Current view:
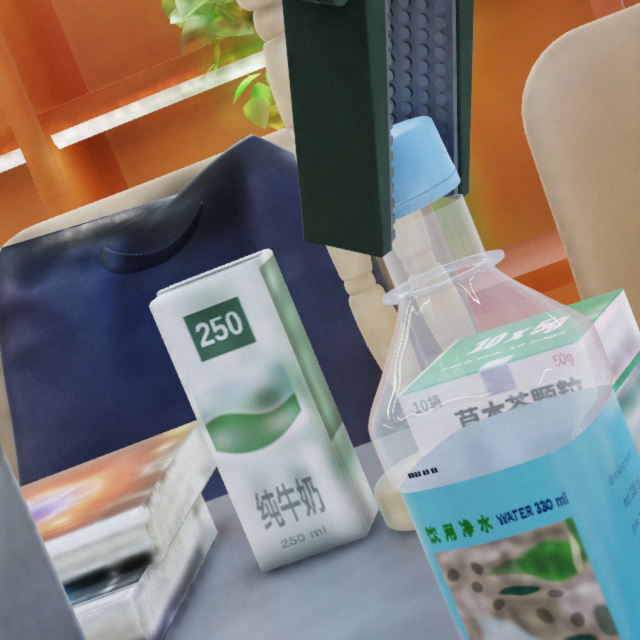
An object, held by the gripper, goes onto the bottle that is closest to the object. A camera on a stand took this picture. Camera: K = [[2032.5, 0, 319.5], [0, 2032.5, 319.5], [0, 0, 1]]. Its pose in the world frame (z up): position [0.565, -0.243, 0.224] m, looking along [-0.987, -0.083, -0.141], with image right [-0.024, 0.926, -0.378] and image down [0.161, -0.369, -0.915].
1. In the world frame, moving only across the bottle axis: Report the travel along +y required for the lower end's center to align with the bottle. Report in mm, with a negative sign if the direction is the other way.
+2
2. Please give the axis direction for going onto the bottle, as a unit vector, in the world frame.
[0.00, 0.00, -1.00]
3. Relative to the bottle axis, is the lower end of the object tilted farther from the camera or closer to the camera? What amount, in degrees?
3° farther
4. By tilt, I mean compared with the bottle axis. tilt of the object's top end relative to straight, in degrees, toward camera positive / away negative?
+3°
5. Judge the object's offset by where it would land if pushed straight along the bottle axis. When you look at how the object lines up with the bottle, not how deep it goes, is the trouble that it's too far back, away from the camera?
Yes
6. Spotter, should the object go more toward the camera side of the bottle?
Yes
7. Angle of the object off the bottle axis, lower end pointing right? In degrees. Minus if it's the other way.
+3
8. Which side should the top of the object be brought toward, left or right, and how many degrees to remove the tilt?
Right, 3°
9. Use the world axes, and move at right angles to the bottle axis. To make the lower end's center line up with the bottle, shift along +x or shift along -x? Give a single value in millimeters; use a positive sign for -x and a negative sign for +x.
-3
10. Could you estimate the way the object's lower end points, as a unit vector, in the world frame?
[-0.05, 0.04, -1.00]
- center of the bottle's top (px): (441, 274)
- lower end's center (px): (405, 206)
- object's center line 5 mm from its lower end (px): (397, 188)
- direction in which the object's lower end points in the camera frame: [0.42, 0.89, 0.18]
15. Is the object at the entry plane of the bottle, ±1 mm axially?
no
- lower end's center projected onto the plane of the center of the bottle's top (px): (433, 275)
